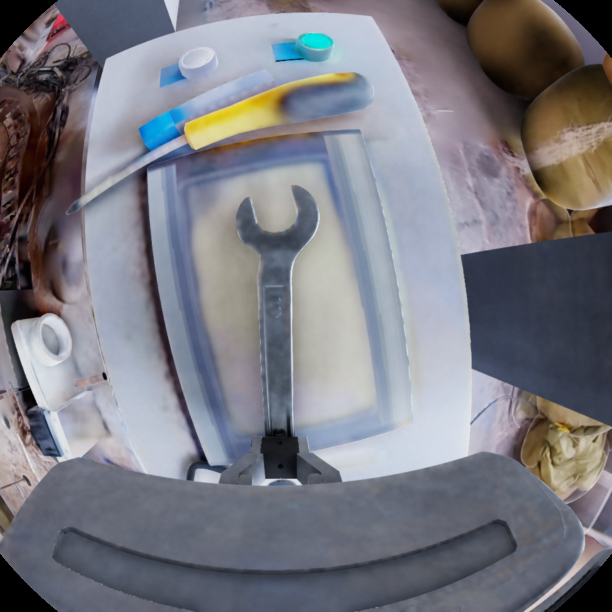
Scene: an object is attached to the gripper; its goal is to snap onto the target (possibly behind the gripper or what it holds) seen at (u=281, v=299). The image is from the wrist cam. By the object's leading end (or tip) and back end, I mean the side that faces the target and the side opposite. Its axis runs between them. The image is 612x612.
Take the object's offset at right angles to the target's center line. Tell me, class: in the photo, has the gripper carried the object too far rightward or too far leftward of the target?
It has carried it too far leftward.
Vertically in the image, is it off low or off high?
Low
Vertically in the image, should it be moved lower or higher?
Higher
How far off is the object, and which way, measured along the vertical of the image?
35.0 mm toward the bottom
